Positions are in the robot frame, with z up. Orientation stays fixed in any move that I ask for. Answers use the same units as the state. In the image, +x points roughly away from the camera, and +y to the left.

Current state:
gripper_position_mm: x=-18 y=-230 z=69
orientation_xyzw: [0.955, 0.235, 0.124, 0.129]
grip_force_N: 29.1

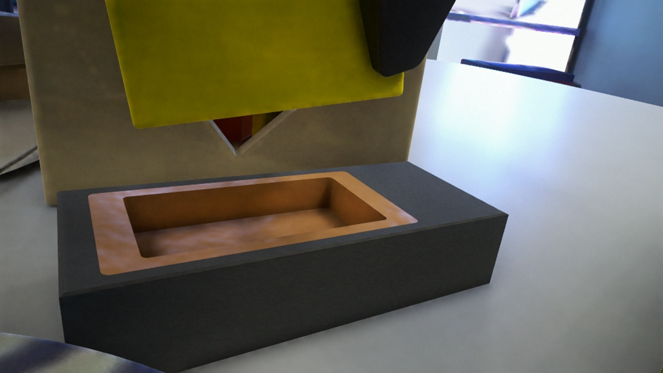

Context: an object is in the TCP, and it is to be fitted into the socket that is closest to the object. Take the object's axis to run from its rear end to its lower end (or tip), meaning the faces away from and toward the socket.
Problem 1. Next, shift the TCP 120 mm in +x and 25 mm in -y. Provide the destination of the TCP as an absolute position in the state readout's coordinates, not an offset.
x=102 y=-255 z=69
